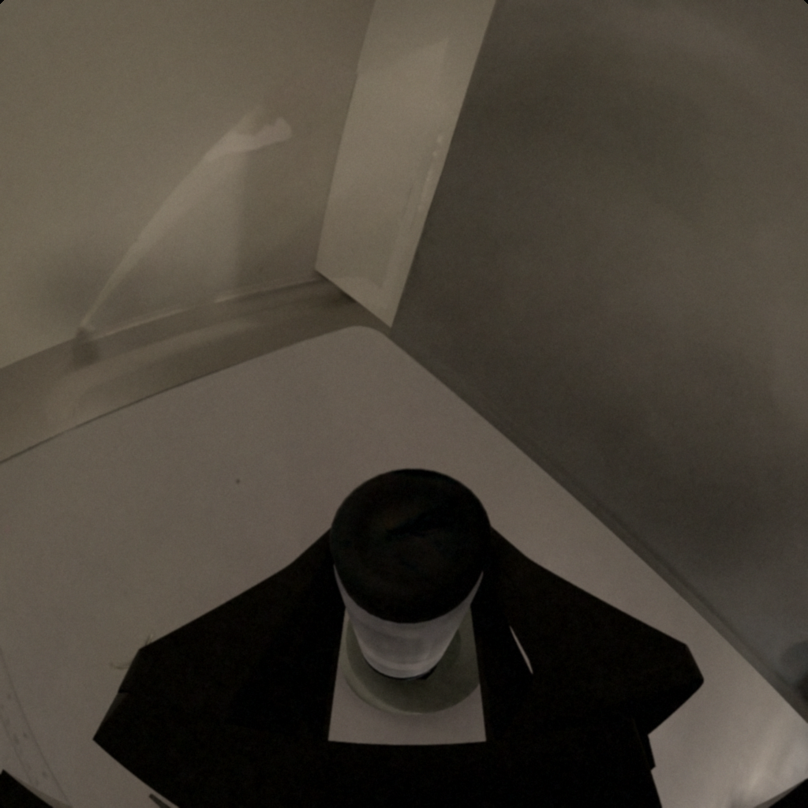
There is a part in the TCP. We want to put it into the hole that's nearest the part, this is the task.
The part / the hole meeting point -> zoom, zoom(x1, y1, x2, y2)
zoom(250, 330, 680, 760)
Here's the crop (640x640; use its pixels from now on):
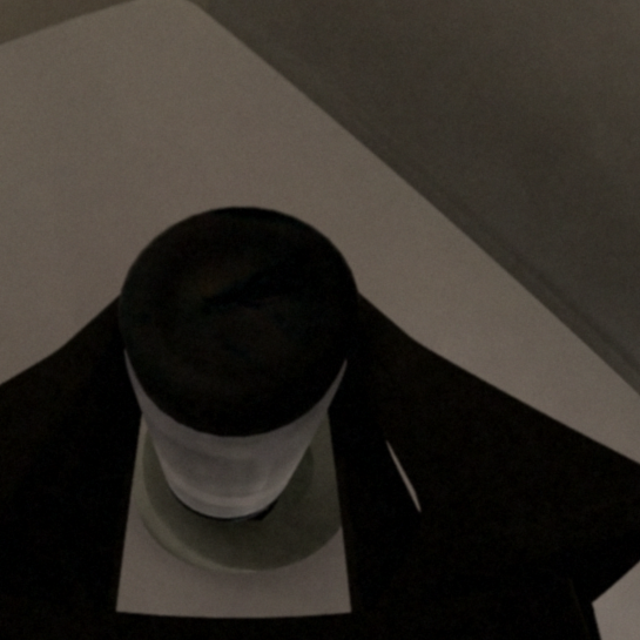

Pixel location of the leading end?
[227, 462]

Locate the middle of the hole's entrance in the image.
[255, 464]

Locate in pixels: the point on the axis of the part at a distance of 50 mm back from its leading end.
[222, 430]

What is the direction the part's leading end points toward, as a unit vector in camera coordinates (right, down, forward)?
[0.02, 0.71, 0.71]

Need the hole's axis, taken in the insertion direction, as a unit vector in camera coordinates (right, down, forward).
[-0.24, 0.70, 0.67]

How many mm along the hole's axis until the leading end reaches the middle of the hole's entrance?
11.6 mm

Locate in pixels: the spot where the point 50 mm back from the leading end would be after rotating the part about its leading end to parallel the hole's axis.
[271, 426]

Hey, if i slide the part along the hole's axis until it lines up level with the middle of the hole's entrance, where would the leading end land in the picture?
[219, 468]

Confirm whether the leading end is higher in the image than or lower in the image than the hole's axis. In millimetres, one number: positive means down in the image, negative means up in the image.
2.5

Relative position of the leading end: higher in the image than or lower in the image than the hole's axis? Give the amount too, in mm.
lower, 2.5 mm

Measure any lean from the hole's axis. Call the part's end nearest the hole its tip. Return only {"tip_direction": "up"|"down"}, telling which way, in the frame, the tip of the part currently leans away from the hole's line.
{"tip_direction": "up"}

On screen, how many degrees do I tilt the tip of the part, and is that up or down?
2°, down

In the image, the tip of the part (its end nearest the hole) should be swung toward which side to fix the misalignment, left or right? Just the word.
left
